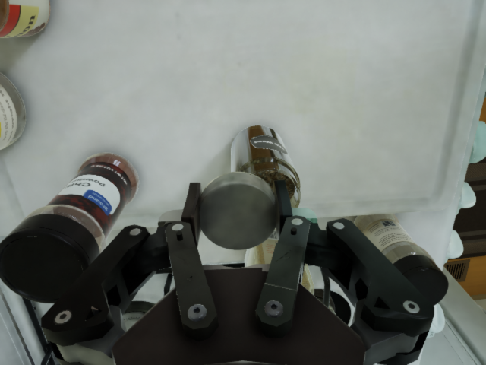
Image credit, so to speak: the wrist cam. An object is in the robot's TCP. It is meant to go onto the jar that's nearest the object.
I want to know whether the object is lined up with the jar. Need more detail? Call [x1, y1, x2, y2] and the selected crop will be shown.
[110, 110, 310, 310]
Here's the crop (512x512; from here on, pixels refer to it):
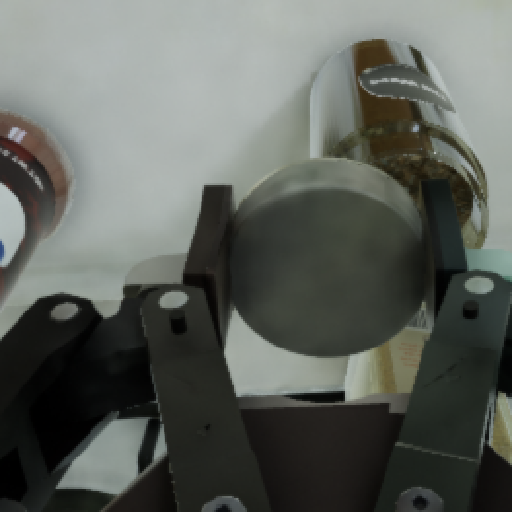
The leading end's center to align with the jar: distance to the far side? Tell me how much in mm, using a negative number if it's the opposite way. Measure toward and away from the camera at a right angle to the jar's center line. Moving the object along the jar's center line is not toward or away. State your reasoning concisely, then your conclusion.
Leading end at [327, 245], jar at [404, 226]
Gap along the axis ≈ 2.5 mm
Pushed straight on, it lands at [327, 240]
Its miss has a component of 3.9 px to the far side
Scale that way ≈ 3.81 px/mm
Offset = 3.9 / 3.81 = 1.0 mm
Answer: -1.0
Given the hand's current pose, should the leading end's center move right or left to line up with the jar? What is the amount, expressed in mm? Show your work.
Leading end at [327, 245], jar at [404, 226]
Gap along the axis ≈ 2.5 mm
Pushed straight on, it lands at [327, 240]
Its miss has a component of 78.2 px left
Scale that way ≈ 4.31 px/mm
Offset = 78.2 / 4.31 = 18.1 mm
Answer: Right, 18.1 mm
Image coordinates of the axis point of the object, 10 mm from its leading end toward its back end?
[327, 268]
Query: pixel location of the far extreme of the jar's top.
[412, 298]
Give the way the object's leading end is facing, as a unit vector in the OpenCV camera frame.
[-0.01, -0.45, 0.89]
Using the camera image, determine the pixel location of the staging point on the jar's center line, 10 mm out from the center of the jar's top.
[409, 246]
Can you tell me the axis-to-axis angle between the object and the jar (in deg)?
2°
